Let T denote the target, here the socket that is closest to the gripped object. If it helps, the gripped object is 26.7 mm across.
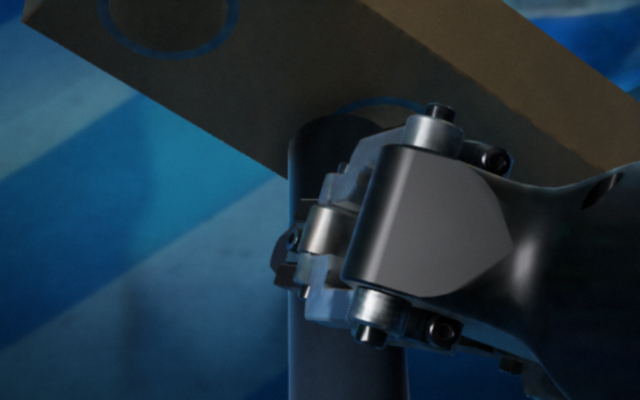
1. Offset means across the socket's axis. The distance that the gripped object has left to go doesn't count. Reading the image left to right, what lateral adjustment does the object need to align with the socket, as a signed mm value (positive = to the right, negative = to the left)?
+10.9 mm

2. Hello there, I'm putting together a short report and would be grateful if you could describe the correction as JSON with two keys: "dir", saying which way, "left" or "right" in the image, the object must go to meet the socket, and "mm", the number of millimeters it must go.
{"dir": "right", "mm": 10.9}

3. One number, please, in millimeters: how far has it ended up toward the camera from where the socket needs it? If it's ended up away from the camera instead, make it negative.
+13.3 mm

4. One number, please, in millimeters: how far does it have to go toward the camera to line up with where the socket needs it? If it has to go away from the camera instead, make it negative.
-13.3 mm

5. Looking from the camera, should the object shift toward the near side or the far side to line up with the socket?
Far side
